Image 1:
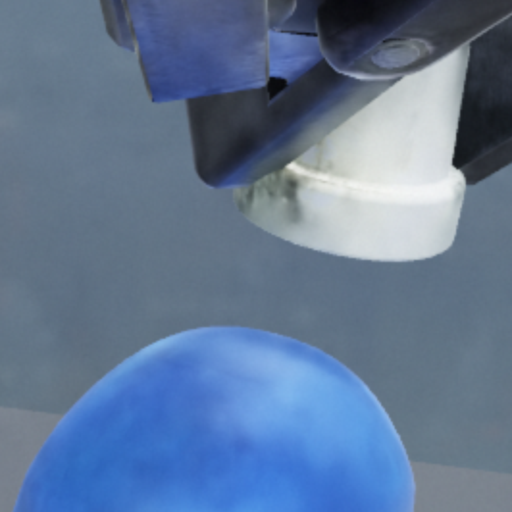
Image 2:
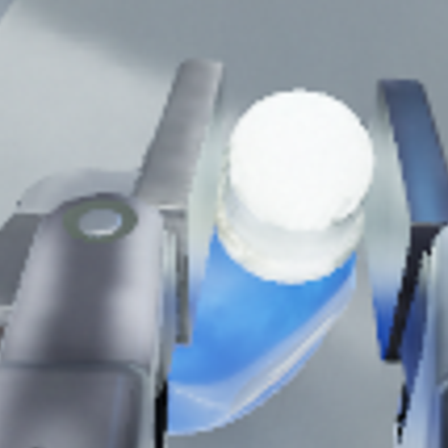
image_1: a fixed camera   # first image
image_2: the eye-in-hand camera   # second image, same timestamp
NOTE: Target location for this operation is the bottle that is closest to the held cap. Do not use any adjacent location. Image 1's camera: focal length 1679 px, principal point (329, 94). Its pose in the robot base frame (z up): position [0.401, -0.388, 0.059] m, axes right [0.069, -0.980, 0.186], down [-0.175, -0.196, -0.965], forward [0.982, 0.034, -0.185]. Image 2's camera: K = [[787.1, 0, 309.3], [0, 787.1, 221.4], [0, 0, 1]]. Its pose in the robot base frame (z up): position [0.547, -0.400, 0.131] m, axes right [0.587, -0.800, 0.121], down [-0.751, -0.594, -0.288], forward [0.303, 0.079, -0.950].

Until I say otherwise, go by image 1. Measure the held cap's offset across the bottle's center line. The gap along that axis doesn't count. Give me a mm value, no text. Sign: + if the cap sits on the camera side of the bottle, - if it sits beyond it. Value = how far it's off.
-9.0

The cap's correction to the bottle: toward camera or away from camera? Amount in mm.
Toward camera, 9.0 mm.

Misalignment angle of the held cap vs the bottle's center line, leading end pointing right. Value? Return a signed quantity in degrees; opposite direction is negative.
-0.4

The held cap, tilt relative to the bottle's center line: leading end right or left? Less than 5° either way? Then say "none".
none

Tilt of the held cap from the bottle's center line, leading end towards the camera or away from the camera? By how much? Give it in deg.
4.5° away

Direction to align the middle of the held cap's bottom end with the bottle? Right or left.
Left

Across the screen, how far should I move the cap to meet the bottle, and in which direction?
7.5 mm to the left
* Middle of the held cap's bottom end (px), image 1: (342, 217)
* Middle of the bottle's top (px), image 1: (249, 344)
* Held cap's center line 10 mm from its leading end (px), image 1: (360, 134)
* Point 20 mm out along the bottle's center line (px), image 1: (282, 169)
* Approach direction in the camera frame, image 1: [-0.19, 0.96, 0.18]
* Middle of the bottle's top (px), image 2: (218, 244)
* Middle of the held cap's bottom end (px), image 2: (290, 205)
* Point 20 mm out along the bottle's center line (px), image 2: (219, 209)
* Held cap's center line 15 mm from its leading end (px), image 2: (296, 179)
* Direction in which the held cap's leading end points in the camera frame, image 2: [-0.08, 0.22, 0.97]
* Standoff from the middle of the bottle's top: 13.7 mm
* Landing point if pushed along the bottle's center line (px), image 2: (282, 228)
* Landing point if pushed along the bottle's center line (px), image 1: (320, 331)
